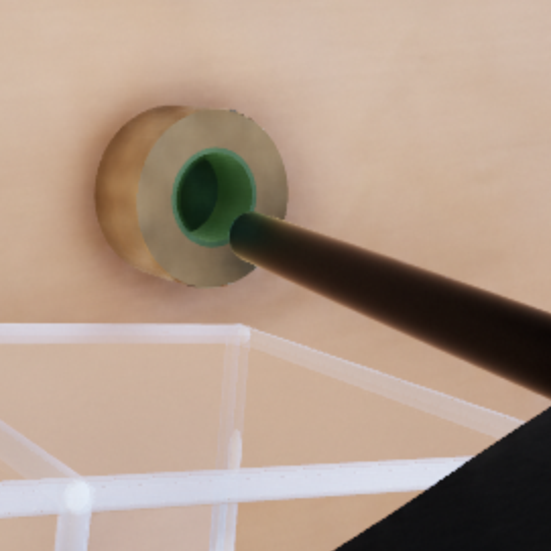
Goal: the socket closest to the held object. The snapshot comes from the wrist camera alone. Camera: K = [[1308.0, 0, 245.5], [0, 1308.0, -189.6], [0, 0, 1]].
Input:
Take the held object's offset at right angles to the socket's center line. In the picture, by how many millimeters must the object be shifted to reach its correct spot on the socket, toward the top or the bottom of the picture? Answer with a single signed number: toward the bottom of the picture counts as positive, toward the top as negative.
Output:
-4 mm
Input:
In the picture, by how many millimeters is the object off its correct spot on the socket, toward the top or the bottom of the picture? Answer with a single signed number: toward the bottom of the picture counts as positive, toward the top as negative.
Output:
+4 mm
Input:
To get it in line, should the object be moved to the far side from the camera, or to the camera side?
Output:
To the camera side, 5 mm.
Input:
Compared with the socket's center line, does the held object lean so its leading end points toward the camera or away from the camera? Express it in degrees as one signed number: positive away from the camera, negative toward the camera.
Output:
0.1
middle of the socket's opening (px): [214, 196]
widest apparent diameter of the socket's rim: 90 px
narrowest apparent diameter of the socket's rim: 75 px
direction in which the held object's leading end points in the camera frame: [-0.47, 0.09, 0.88]
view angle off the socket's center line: 28.5 degrees
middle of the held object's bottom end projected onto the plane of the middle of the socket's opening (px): [238, 231]
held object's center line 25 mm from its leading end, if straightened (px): [341, 254]
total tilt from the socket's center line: 4.8 degrees
